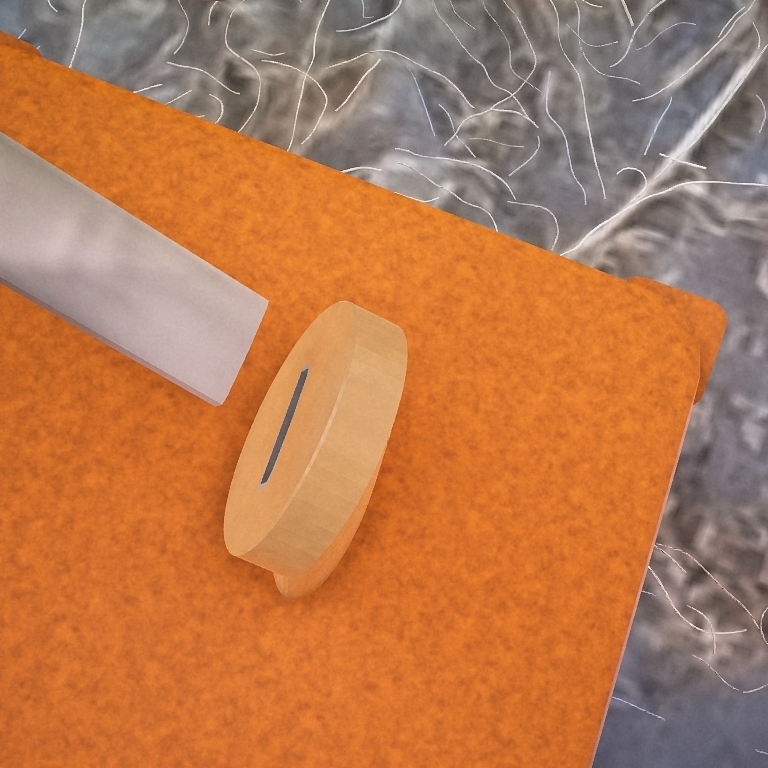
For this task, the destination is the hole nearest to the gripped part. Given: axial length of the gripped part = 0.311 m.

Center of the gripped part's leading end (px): (244, 352)
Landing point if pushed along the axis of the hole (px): (302, 380)
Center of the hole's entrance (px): (285, 425)
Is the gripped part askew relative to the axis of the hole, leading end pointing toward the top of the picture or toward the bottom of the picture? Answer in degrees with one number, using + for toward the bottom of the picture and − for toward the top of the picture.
6
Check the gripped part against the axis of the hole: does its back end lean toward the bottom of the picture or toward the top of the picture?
Up
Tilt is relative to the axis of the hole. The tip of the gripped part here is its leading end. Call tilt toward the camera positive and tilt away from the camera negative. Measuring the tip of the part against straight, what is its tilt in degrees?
-7°
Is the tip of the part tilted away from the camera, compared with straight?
Yes
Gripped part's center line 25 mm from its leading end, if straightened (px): (146, 307)
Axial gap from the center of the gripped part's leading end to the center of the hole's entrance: 15.5 mm
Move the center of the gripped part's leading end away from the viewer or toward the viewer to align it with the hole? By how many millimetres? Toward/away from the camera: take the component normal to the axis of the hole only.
3.5 mm toward
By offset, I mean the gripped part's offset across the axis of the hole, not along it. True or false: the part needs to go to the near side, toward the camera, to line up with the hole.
True
